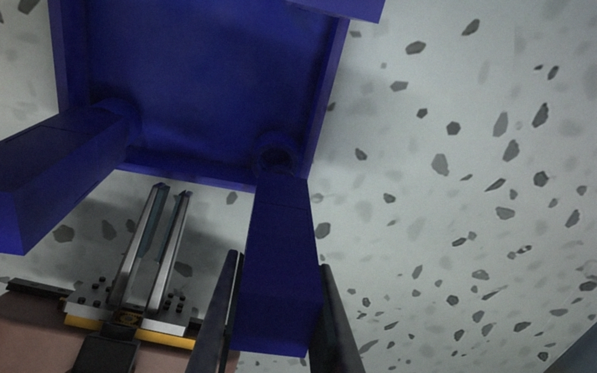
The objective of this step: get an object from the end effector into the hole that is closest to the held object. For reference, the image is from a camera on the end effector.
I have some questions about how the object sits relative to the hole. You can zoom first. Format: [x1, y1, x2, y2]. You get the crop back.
[210, 120, 350, 260]
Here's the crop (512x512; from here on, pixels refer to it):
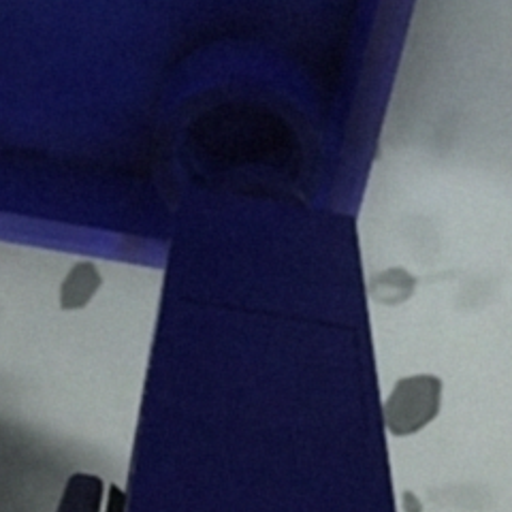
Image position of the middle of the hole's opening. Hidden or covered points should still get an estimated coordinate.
[237, 164]
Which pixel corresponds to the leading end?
[252, 212]
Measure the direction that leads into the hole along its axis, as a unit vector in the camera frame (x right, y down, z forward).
[-0.04, -0.47, 0.88]
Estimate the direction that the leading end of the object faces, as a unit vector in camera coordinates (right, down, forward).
[-0.04, -0.46, 0.89]
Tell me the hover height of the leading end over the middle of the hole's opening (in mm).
2 mm
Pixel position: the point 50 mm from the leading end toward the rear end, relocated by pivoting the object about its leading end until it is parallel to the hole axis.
[250, 356]
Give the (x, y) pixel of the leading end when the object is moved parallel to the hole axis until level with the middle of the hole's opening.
[252, 206]
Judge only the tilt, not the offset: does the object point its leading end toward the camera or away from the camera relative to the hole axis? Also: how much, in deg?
Away, 1°
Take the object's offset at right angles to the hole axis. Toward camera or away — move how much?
9 mm toward the camera.
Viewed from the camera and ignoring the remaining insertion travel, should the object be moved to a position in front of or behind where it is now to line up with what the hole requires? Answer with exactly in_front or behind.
in_front
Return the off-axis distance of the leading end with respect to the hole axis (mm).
9 mm
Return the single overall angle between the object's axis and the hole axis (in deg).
1°
